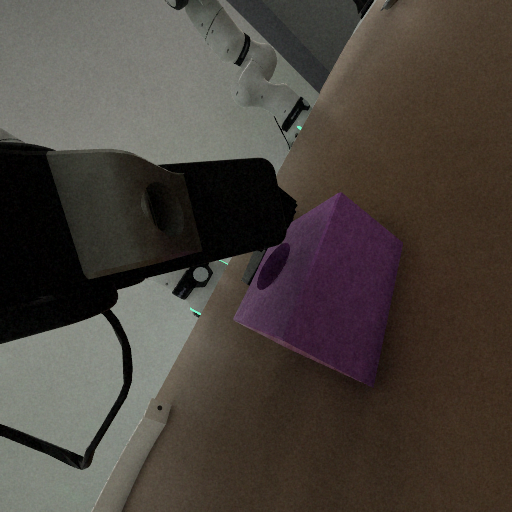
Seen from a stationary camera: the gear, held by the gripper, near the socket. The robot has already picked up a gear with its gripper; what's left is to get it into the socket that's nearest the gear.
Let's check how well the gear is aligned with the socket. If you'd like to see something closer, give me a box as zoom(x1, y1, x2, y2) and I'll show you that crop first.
zoom(200, 120, 440, 360)
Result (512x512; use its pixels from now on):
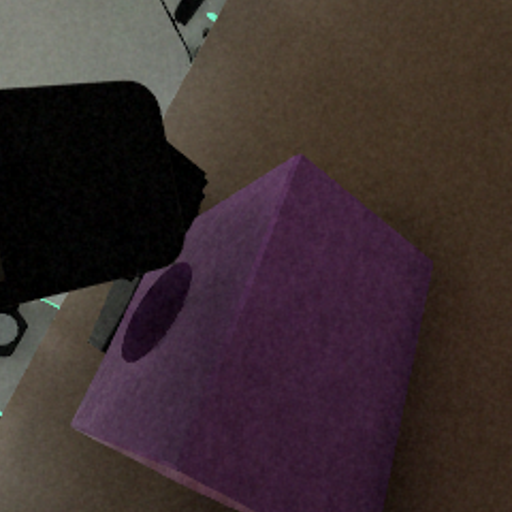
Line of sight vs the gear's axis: 71°
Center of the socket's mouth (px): (154, 310)
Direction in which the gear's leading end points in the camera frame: [0.80, 0.51, 0.32]
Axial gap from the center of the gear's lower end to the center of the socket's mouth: 10 mm
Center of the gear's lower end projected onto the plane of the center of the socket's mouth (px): (216, 264)
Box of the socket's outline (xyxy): [122, 262, 191, 362]
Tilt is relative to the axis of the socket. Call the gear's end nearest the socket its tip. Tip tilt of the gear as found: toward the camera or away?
As found, the tip is tilted 5° away from the camera.
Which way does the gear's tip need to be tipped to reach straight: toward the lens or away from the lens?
Toward the lens, by 5°.
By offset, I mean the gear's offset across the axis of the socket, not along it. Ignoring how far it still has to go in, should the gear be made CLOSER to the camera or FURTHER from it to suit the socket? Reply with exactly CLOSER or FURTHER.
FURTHER
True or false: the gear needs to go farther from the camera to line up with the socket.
True
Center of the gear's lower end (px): (165, 228)
